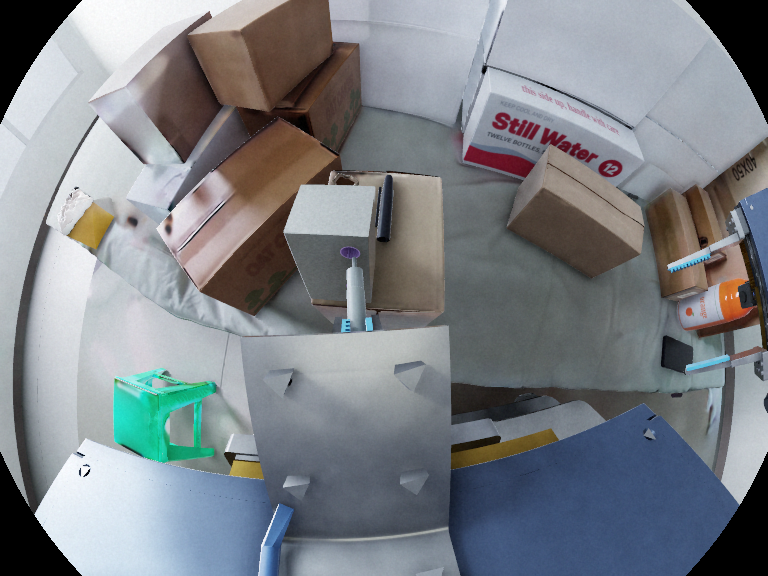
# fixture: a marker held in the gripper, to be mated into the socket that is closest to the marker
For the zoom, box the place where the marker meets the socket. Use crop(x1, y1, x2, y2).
crop(280, 220, 380, 320)
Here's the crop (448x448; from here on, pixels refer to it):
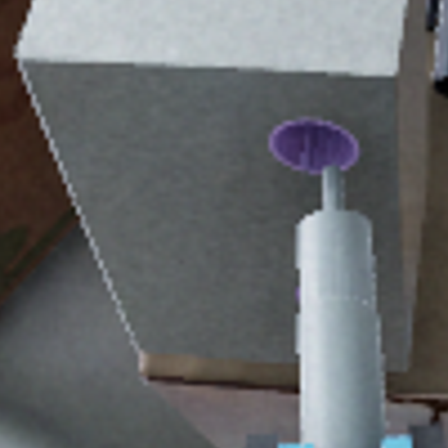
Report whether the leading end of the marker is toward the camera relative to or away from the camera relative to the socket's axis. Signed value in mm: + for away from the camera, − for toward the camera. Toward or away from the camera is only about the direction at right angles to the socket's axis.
-1.3
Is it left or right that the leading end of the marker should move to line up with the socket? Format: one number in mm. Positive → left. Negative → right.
+2.7
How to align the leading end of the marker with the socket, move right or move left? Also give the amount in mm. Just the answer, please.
left, 2.7 mm
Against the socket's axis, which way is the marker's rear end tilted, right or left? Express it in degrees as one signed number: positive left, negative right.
-9
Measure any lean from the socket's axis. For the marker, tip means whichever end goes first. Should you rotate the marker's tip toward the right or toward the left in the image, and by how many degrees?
Toward the right, 9°
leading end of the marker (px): [332, 166]
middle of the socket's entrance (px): [314, 147]
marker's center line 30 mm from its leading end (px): [341, 378]
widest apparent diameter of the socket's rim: 82 px
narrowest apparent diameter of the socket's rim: 47 px
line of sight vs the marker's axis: 55°
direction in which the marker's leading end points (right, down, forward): [-0.09, -0.88, 0.47]
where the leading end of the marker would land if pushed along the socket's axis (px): [335, 144]
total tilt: 9°
